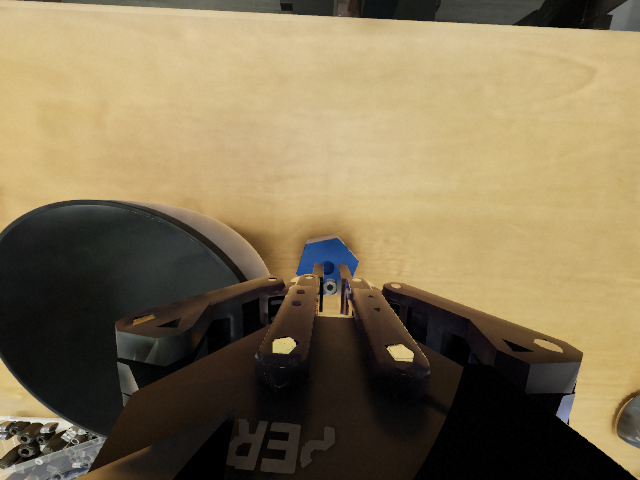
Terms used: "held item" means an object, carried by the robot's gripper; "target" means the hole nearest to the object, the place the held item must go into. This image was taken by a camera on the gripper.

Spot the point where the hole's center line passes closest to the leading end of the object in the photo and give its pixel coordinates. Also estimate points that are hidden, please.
[328, 277]
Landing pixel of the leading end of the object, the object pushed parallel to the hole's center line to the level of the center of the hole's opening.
[328, 274]
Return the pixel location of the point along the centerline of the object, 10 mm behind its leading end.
[330, 287]
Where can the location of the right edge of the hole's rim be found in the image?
[334, 267]
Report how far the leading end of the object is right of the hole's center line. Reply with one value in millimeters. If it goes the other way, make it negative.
0.4
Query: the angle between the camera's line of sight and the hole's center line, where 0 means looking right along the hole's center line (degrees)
19 degrees
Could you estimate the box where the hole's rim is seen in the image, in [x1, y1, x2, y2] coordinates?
[320, 260, 334, 274]
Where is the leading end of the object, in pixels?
[329, 285]
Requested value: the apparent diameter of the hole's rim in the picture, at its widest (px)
15 px
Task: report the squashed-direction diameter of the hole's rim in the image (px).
14 px
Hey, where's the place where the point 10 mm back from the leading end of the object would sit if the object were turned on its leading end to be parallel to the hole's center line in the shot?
[330, 291]
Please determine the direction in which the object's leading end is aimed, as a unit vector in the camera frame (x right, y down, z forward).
[0.03, 0.07, 1.00]
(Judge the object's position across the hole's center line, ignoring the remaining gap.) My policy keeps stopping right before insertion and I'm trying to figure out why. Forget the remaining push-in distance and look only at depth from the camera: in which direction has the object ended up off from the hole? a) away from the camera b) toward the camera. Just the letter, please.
a
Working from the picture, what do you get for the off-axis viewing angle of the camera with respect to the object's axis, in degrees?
10 degrees
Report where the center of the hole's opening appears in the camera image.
[327, 267]
